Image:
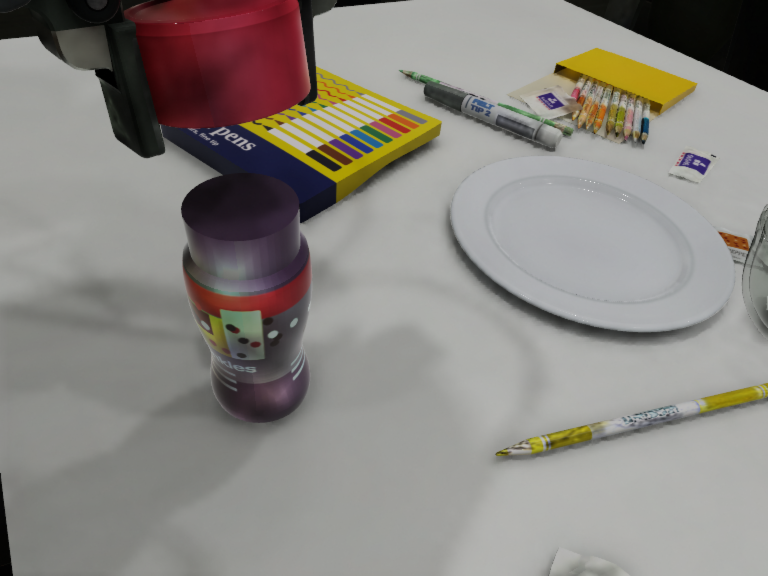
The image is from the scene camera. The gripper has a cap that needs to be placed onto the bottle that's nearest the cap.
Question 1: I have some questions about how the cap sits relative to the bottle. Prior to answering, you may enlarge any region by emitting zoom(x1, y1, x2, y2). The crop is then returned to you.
zoom(80, 0, 420, 340)
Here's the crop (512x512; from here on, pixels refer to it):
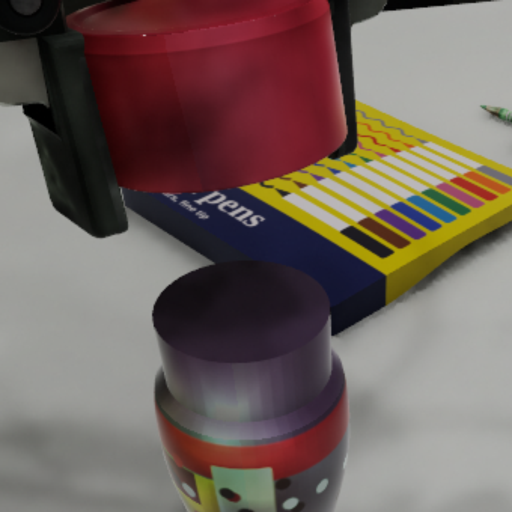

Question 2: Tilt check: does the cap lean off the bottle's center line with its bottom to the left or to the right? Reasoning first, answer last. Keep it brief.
Bottom at [227, 146]
20 mm back along its center line: [203, 43]
If it were straight, that would be at [216, 47]
The difference has a component of 13.4 px to the left
At about 5.34 px/mm, that's 13.4 / 5.34 = 2.5 mm
Its upper end leans asin(2.5 / 20) = 7° that way, so its bottom points to the right
Answer: Right

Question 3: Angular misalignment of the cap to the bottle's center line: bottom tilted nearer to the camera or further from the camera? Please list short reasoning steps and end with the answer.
If it were straight, the cap would be seen about 65° from end-on
It's seen about 73° from end-on
Its upper end leans 73 - 65 = 8° further from the camera, so its bottom points nearer to the camera
Answer: Nearer

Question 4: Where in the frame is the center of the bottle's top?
[243, 307]

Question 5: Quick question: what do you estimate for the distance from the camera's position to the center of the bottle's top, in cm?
21.2 cm

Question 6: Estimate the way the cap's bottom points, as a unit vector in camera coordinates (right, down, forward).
[0.07, 0.79, 0.60]

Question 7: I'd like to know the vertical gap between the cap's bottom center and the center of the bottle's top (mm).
40.1

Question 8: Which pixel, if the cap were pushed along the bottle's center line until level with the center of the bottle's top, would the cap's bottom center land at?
[244, 305]
